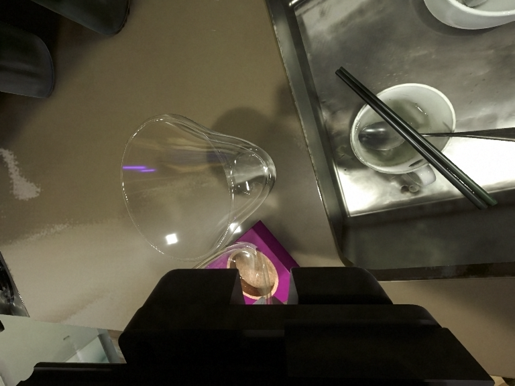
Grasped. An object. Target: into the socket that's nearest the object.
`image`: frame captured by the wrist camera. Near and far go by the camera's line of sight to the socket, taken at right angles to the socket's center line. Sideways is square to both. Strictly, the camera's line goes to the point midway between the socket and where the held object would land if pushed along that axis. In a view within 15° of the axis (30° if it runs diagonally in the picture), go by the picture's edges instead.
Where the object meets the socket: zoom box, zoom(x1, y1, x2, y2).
zoom(190, 170, 340, 320)
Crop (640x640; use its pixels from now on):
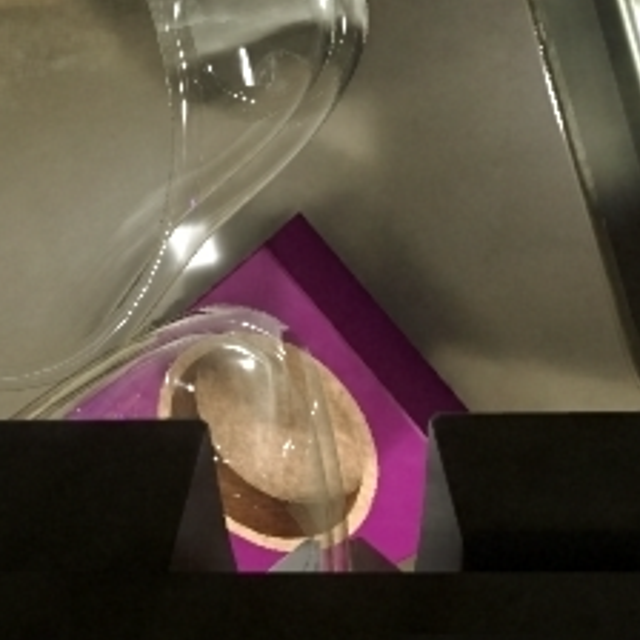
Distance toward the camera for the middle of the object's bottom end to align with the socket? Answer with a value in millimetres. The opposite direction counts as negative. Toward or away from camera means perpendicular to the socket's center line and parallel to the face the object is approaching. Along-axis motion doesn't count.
-13.2
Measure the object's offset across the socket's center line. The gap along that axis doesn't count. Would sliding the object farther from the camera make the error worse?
No
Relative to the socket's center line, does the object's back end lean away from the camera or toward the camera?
toward
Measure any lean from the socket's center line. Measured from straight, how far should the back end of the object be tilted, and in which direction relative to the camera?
9°, away from the camera
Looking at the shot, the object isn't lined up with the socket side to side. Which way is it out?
Left
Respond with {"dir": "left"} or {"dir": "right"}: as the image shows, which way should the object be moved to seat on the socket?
{"dir": "right"}
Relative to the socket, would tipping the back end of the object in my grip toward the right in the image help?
No
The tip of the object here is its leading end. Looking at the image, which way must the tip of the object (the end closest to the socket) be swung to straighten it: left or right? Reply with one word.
right
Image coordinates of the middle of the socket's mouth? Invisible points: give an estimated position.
(262, 443)
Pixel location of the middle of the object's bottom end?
(233, 385)
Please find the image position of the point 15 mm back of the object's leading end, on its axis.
(218, 418)
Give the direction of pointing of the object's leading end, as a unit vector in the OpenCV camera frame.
[0.17, -0.17, 0.97]
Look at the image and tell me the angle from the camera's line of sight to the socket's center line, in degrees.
42°
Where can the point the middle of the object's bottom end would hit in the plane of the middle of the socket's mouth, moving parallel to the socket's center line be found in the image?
(243, 373)
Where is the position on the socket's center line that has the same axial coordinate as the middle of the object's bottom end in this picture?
(252, 457)
